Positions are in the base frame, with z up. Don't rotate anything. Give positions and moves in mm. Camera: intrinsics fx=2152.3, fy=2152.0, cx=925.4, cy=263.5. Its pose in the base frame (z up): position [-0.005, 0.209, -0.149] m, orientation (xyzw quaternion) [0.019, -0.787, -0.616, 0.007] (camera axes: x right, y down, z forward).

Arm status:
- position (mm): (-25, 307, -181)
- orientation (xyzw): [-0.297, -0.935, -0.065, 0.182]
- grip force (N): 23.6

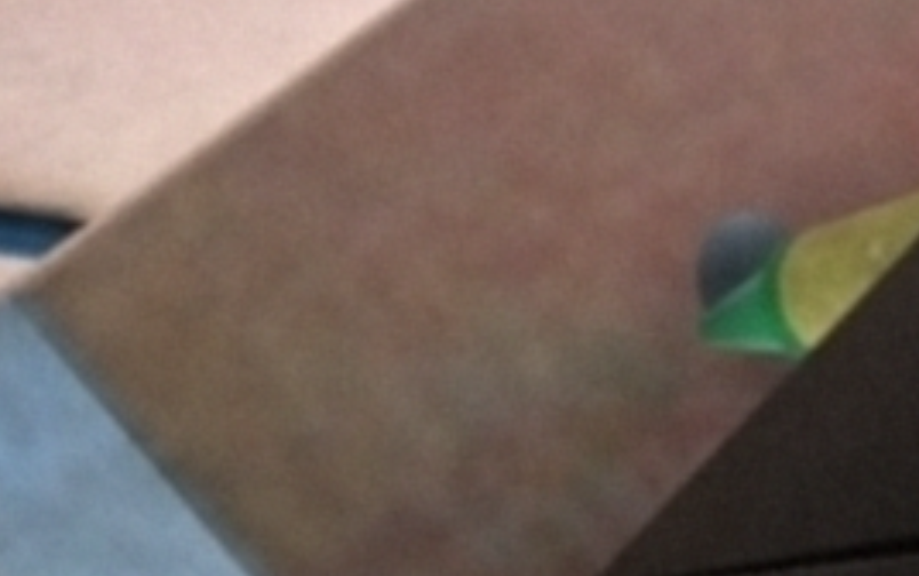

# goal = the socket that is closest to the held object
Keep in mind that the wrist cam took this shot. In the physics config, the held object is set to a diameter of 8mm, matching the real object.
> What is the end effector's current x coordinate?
-25 mm
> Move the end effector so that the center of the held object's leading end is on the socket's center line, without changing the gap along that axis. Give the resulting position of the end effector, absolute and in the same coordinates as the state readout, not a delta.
(-30, 310, -186)
